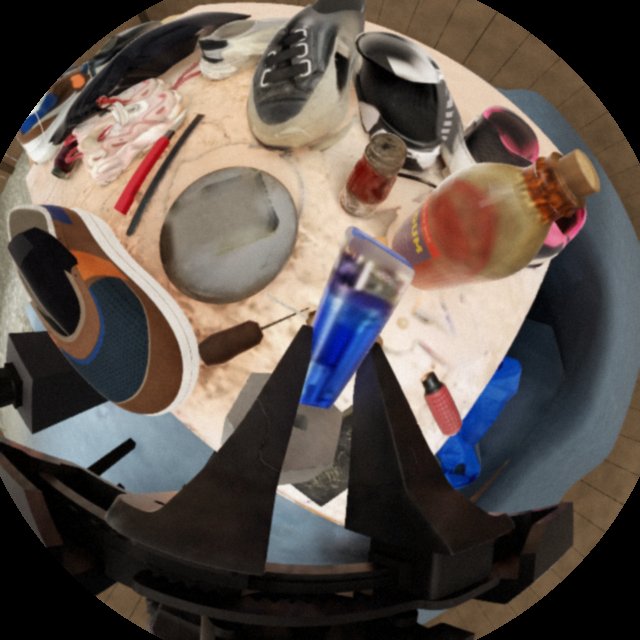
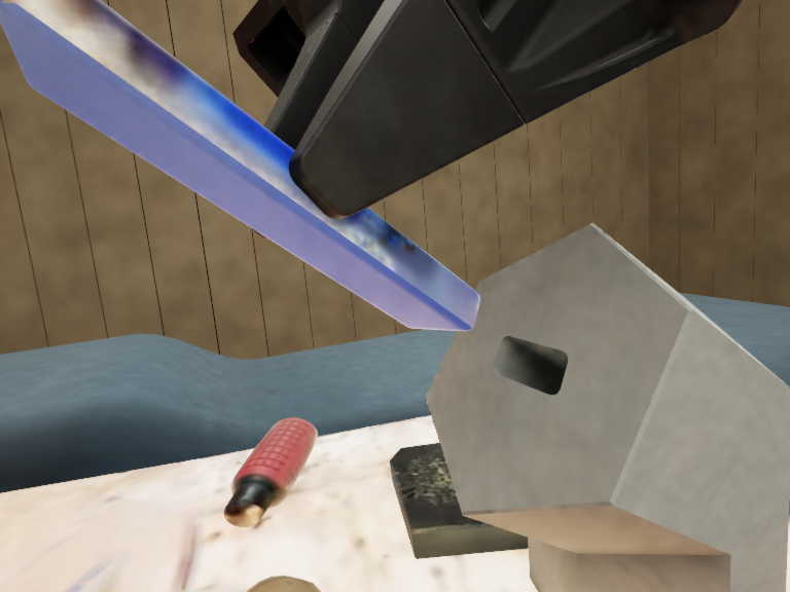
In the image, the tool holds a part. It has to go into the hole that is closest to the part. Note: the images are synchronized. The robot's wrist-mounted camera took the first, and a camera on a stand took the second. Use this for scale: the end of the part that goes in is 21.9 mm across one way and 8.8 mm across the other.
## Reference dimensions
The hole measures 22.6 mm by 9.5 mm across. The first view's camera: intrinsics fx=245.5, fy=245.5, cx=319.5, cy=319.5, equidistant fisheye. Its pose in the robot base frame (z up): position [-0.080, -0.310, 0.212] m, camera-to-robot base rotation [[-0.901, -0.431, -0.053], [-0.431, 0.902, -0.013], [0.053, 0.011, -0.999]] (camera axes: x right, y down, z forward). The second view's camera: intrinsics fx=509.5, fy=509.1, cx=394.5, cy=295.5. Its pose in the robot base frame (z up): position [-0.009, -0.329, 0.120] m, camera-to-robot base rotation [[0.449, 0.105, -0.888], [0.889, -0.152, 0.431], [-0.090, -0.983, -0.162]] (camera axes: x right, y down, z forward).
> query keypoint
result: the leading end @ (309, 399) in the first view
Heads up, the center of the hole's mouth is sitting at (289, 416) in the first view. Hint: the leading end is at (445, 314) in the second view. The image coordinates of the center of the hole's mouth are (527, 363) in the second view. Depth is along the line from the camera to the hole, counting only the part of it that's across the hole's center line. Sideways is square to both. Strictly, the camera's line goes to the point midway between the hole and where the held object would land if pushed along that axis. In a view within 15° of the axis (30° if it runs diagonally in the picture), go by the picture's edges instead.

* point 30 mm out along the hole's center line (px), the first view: (308, 387)
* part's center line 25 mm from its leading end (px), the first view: (324, 369)
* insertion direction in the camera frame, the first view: [-0.38, 0.74, 0.56]
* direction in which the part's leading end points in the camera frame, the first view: [-0.29, 0.74, 0.61]
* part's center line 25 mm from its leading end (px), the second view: (355, 250)
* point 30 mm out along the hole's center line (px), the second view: (425, 305)
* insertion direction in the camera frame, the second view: [0.78, 0.43, 0.45]
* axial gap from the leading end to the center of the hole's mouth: 22.9 mm
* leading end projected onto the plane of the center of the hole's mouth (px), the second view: (520, 356)
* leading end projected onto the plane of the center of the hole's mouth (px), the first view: (294, 420)
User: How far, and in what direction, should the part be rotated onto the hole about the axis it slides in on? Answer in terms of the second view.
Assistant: 11 degrees clockwise
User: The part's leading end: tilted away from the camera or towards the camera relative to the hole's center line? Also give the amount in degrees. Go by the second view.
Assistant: 5° away
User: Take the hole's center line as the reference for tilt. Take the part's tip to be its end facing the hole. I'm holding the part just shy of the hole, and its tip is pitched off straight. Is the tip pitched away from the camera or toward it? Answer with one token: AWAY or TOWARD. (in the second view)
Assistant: AWAY
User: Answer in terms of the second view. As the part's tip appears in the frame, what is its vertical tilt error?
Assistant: Tip tilted down
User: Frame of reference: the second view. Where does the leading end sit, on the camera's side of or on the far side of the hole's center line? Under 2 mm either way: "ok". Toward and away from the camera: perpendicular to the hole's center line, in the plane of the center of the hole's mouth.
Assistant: far side
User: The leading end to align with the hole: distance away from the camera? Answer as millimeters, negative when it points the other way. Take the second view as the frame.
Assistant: -3.2
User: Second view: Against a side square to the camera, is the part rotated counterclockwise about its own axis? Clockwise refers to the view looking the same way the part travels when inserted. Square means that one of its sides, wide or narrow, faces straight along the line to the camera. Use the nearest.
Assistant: yes
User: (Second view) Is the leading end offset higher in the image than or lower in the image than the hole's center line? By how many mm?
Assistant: 0.5 mm higher
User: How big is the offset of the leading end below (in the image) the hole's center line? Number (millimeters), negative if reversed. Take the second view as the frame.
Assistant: -0.5
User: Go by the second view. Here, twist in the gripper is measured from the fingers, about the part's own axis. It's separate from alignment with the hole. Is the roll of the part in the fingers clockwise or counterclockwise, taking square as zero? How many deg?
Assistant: 1° clockwise
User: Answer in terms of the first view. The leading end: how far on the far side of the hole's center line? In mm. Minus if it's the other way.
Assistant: -0.3
